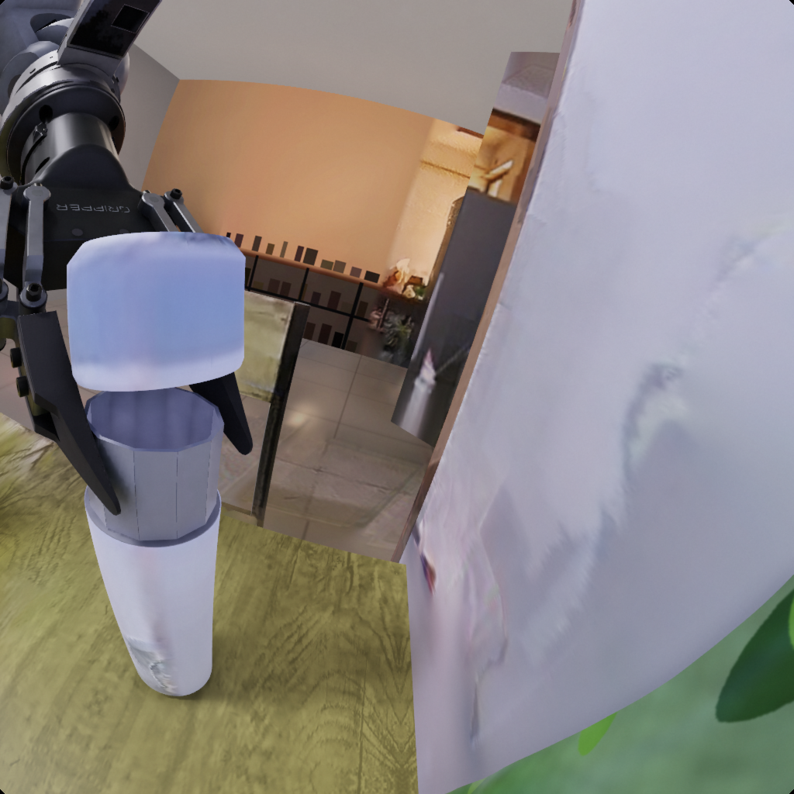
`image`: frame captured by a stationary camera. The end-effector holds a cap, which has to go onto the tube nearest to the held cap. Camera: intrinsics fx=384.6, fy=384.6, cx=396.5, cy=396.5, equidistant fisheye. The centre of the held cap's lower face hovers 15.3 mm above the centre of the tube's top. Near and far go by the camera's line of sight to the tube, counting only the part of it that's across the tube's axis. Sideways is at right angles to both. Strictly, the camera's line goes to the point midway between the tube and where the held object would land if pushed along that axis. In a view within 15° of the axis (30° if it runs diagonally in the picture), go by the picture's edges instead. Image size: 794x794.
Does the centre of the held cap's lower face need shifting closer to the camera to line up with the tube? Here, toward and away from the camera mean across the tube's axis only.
no
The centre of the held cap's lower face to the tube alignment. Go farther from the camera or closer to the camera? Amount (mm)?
farther, 2 mm
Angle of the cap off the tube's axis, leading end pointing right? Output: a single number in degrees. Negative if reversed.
10
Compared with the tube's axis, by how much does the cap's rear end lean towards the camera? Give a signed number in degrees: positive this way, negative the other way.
-9
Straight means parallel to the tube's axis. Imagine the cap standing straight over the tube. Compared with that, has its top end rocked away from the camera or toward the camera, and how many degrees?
Away from the camera, 9 degrees.
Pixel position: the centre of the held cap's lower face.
[158, 367]
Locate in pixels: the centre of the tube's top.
[153, 412]
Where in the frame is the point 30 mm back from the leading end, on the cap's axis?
[156, 260]
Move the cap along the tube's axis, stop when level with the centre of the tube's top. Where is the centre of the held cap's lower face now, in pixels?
[154, 415]
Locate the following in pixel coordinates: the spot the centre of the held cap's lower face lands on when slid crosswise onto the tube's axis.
[156, 364]
